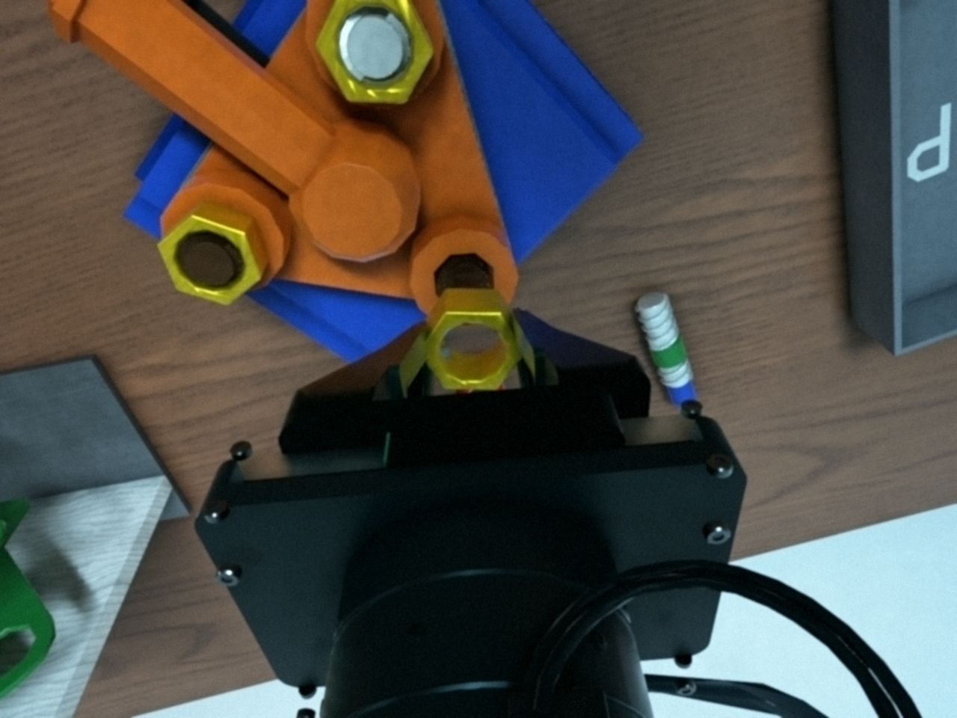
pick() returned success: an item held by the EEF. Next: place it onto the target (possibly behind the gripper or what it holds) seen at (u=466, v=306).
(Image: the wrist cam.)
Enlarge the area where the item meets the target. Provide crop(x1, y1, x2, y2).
crop(400, 220, 580, 400)
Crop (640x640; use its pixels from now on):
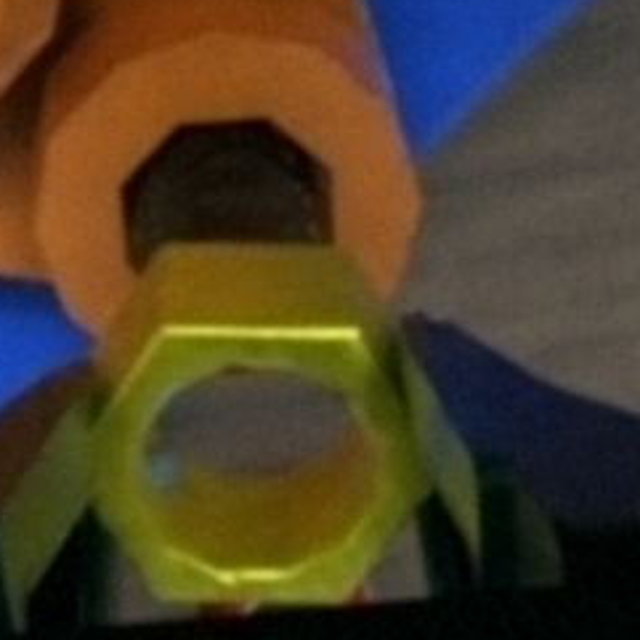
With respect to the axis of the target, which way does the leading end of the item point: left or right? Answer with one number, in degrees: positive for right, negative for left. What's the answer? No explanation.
4
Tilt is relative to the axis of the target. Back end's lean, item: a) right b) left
b
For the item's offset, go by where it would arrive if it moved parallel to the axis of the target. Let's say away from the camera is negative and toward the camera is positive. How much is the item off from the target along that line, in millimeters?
+3.2 mm
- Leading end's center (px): [252, 380]
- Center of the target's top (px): [235, 308]
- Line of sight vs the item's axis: 31 degrees
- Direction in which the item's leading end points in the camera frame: [-0.03, -0.56, 0.83]
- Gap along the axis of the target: 2.01 cm
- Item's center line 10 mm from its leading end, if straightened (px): [261, 436]
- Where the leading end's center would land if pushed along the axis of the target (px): [235, 280]
